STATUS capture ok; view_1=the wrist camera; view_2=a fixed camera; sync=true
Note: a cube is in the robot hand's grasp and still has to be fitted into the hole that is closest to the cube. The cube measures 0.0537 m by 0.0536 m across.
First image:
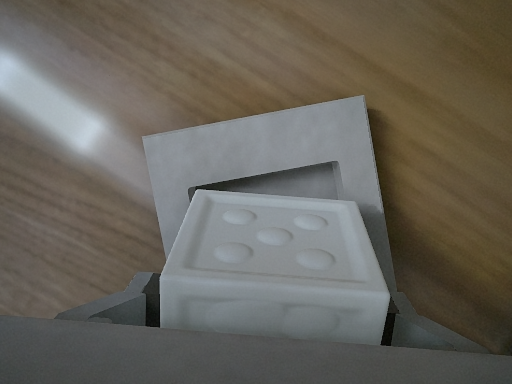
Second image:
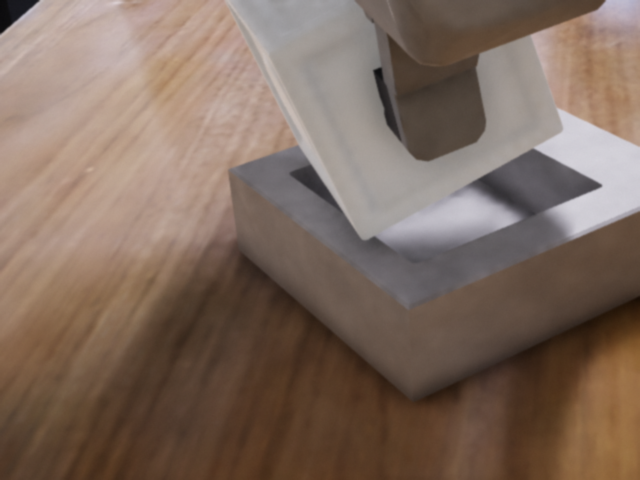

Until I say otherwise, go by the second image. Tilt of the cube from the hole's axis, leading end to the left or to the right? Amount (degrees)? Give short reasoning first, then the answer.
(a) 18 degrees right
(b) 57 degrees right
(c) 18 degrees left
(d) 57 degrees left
Leading end at (424, 141)
30 mm back along its center line: (380, 41)
If it were straight, that would be at (419, 27)
The difference has a component of 39.3 px to the left
At about 4.24 px/mm, that's 39.3 / 4.24 = 9.3 mm
Its tail end leans asin(9.3 / 30) = 18° that way, so its leading end points to the right
So: a
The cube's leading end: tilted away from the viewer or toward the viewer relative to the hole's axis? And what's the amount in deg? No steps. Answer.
away, 7 degrees
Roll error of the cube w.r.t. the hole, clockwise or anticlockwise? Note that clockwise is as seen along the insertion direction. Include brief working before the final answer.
Across its leading end, its midline runs from (329, 193) to (517, 89)
Matched to the hole, that would run from (341, 203) to (503, 81)
So it's rolled about 15° clockwise
So: clockwise
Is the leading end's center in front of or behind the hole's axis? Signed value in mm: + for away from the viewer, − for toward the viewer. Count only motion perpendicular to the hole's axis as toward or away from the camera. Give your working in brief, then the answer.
Leading end at (424, 141), hole at (440, 179)
Gap along the axis ≈ 10.5 mm
Pushed straight in, it lands at (425, 178)
Its miss has a component of 1.6 px away from the viewer
Scale that way ≈ 1.87 px/mm
Offset = 1.6 / 1.87 = 0.9 mm
So: 0.9
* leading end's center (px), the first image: (270, 263)
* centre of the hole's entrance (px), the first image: (276, 249)
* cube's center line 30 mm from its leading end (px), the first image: (268, 317)
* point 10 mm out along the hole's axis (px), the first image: (276, 254)
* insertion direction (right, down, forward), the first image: [0.02, -0.07, 1.00]
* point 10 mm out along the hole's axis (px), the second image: (439, 143)
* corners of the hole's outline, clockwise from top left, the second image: (287, 173), (462, 111), (604, 185), (413, 264)
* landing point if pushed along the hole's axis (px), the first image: (269, 257)
